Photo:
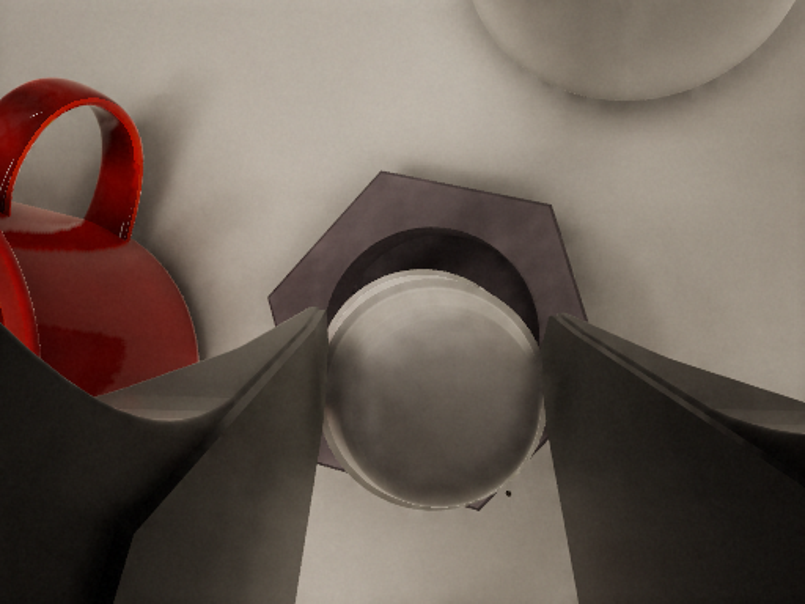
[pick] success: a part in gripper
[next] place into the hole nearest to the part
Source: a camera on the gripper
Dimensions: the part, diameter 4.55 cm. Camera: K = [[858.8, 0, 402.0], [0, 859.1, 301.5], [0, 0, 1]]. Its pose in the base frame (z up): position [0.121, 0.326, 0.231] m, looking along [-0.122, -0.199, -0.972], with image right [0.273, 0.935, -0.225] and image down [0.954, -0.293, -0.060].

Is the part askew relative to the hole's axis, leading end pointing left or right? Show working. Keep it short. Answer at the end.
Leading end at (422, 374)
50 mm back along its center line: (433, 395)
If it were straight, that would be at (359, 380)
The difference has a component of 71.9 px right
At about 6.04 px/mm, that's 71.9 / 6.04 = 11.9 mm
Its rear end leans asin(11.9 / 50) = 14° that way, so its leading end points left
Answer: left
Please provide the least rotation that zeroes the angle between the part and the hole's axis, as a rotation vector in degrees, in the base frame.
[12, -6, 0]
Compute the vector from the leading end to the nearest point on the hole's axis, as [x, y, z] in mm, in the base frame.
[-8.2, 1.9, 0.0]
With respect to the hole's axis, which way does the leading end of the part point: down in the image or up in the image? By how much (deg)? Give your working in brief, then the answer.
Leading end at (422, 374)
50 mm back along its center line: (433, 395)
If it were straight, that would be at (359, 380)
The difference has a component of 13.8 px down in the image
At about 6.24 px/mm, that's 13.8 / 6.24 = 2.2 mm
Its rear end leans asin(2.2 / 50) = 3° that way, so its leading end points up in the image
Answer: 3° up
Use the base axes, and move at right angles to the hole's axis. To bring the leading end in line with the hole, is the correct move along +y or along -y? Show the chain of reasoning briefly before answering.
Move right ≈ -0.5 mm, along [0.28, 0.96, 0.00]
Move down in the image ≈ -8.4 mm, along [0.96, -0.28, 0.00]
y: -0.5 × 0.96 + -8.4 × -0.28 = 1.9 mm
Answer: +y
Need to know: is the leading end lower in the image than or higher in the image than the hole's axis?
lower
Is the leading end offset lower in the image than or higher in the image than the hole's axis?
lower
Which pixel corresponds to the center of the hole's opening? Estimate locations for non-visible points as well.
(428, 336)
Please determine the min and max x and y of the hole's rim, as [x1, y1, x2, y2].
[323, 227, 539, 447]
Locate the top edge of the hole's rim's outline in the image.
(428, 227)
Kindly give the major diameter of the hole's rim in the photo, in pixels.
220
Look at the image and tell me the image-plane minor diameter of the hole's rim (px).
215
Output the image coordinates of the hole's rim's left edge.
(323, 336)
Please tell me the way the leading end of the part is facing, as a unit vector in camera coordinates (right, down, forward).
[-0.01, 0.02, 1.00]
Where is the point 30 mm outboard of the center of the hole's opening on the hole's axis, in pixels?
(398, 333)
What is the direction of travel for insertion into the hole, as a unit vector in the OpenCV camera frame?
[0.23, 0.06, 0.97]
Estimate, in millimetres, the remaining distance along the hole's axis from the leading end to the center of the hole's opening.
Can't tell exactly when looking along the axis: probably 6 to 27 mm. A look from the side would settle it.
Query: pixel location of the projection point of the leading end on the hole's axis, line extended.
(419, 335)
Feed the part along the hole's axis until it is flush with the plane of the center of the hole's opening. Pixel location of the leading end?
(430, 373)
